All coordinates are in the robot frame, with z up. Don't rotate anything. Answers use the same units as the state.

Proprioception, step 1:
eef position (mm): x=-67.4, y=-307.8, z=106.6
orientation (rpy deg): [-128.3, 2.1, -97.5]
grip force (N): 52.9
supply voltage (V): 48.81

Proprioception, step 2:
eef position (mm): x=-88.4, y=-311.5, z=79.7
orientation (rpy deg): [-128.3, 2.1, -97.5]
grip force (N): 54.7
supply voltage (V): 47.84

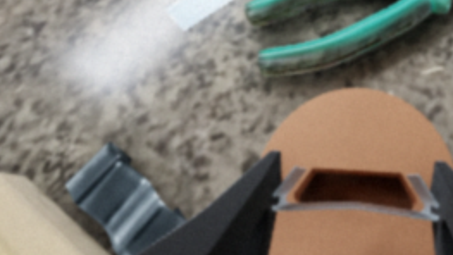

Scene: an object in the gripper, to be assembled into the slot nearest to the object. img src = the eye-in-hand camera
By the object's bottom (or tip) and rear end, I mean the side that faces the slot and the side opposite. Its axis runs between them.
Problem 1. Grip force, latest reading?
54.7 N
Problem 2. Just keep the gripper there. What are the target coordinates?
x=-88.4, y=-311.5, z=79.7
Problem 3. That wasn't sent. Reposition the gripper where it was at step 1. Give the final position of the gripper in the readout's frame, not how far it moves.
x=-67.4, y=-307.8, z=106.6
